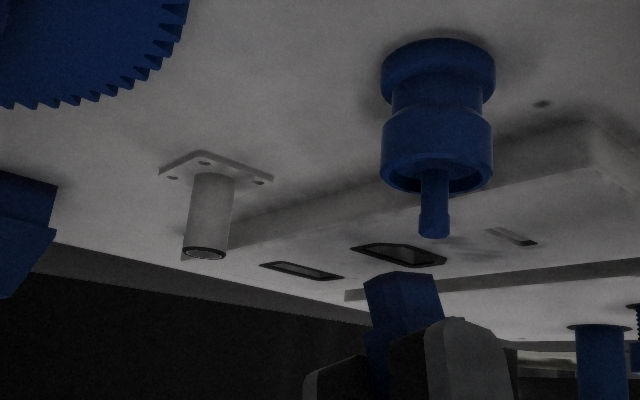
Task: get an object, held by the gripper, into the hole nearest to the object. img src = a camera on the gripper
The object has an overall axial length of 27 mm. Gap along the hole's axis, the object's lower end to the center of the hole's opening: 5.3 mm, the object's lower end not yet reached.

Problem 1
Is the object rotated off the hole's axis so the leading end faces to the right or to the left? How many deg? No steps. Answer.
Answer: left, 17°
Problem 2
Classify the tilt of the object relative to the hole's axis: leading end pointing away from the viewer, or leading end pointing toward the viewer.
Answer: away
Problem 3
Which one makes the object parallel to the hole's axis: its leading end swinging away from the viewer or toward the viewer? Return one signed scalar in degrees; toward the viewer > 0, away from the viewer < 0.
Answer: 4
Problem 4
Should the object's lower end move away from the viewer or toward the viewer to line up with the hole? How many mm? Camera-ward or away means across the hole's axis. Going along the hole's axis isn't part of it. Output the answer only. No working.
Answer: 0 mm
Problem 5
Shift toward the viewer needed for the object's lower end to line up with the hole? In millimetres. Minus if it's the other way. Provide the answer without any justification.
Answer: 0
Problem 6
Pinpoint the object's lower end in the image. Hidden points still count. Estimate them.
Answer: x=401, y=278
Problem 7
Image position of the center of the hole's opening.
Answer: x=403, y=255
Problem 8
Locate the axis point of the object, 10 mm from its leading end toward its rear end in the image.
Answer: x=413, y=321
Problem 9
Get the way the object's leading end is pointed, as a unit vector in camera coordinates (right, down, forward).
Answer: [-0.20, -0.89, 0.42]
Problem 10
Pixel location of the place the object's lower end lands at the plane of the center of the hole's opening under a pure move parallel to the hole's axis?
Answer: x=402, y=256
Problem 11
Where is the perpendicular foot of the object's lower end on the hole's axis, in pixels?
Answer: x=402, y=278
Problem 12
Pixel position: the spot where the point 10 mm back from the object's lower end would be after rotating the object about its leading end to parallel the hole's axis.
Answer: x=399, y=323
